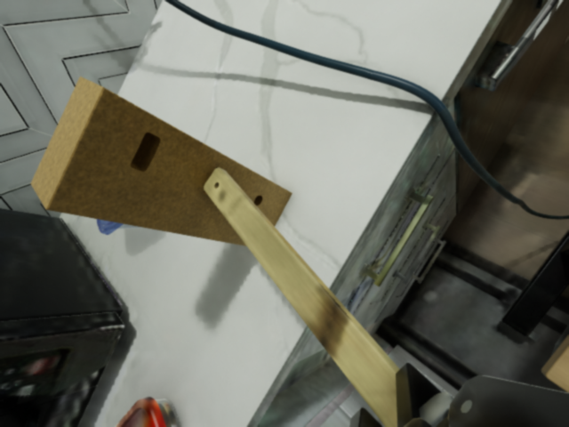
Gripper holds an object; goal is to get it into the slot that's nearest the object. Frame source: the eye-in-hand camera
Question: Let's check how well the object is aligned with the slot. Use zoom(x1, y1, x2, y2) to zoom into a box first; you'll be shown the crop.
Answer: zoom(180, 120, 310, 250)
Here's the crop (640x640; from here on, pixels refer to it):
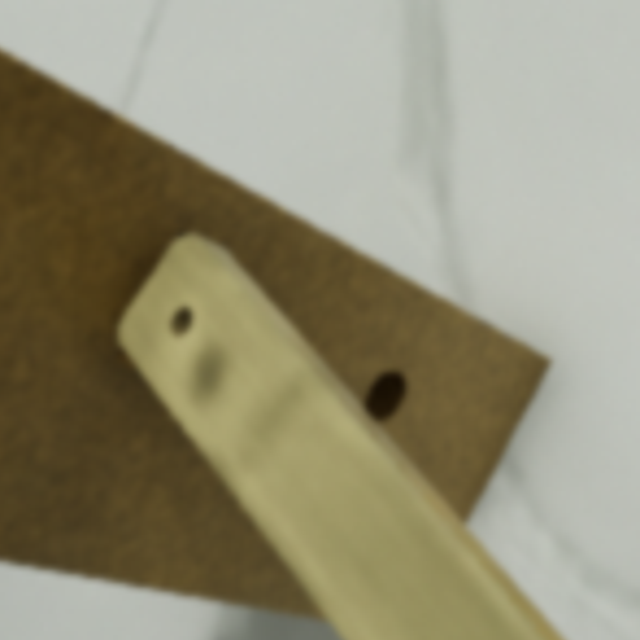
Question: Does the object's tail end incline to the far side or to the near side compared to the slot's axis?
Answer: Near side
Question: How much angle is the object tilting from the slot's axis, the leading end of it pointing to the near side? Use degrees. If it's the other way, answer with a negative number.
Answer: -3
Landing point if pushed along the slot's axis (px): (155, 279)
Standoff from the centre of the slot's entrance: 2.5 mm
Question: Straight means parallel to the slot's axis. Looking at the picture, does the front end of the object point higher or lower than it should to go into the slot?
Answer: higher
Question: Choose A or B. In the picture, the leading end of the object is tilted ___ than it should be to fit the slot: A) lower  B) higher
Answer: B
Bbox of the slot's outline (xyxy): [118, 231, 221, 373]
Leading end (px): (164, 285)
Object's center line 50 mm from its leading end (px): (308, 461)
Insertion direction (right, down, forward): [-0.72, -0.42, 0.55]
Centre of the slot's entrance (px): (171, 304)
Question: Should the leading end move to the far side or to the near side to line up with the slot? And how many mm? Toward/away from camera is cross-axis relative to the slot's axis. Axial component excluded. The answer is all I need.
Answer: Far side, 5.7 mm
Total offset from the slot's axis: 6.0 mm
